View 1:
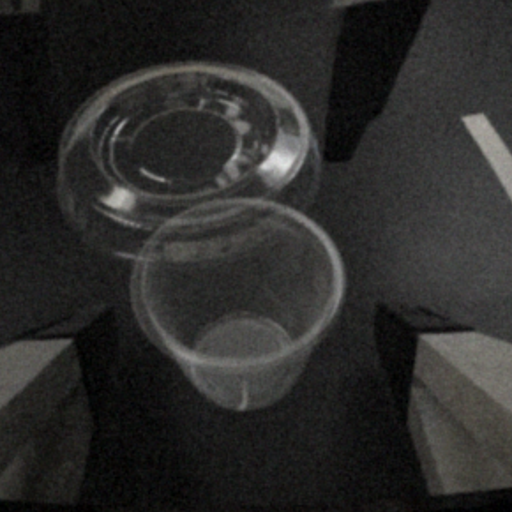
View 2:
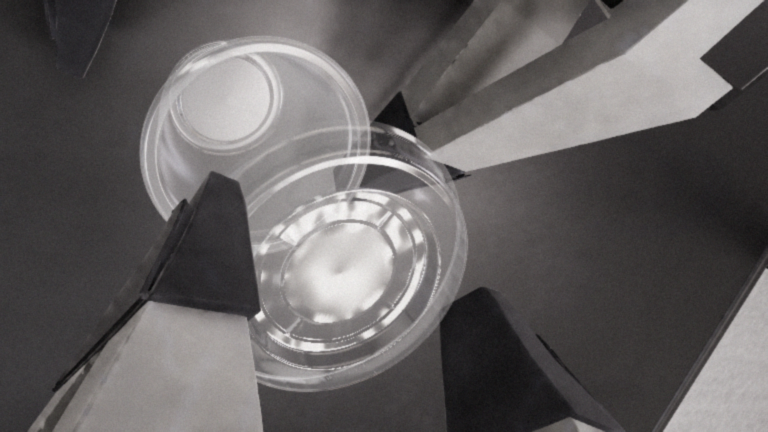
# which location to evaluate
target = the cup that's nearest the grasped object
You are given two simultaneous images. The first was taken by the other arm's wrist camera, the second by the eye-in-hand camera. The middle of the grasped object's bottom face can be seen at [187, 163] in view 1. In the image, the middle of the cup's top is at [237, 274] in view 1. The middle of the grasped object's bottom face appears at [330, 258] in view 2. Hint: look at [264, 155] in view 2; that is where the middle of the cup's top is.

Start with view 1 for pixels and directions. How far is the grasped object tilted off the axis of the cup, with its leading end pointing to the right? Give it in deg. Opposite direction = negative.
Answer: -1
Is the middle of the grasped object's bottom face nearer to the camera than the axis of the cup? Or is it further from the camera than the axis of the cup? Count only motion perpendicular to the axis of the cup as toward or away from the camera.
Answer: Further
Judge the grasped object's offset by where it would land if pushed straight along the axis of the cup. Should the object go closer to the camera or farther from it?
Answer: Closer
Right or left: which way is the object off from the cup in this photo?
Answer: It's off to the left.
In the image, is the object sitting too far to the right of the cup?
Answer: No
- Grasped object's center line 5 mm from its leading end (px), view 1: [185, 142]
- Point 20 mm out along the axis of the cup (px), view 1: [232, 207]
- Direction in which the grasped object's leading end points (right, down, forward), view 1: [0.00, 0.65, 0.76]
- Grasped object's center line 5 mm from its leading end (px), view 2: [340, 274]
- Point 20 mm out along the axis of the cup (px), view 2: [294, 200]
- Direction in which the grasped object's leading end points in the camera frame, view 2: [-0.38, -0.44, 0.81]
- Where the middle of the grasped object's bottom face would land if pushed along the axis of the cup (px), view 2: [285, 191]
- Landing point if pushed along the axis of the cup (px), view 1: [200, 257]
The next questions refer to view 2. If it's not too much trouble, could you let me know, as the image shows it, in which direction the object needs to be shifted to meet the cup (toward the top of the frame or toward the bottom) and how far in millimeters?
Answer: Toward the top of the frame, 8.2 mm
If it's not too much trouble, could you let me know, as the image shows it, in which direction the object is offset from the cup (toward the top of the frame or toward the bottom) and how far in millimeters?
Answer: Toward the bottom of the frame, 8.2 mm
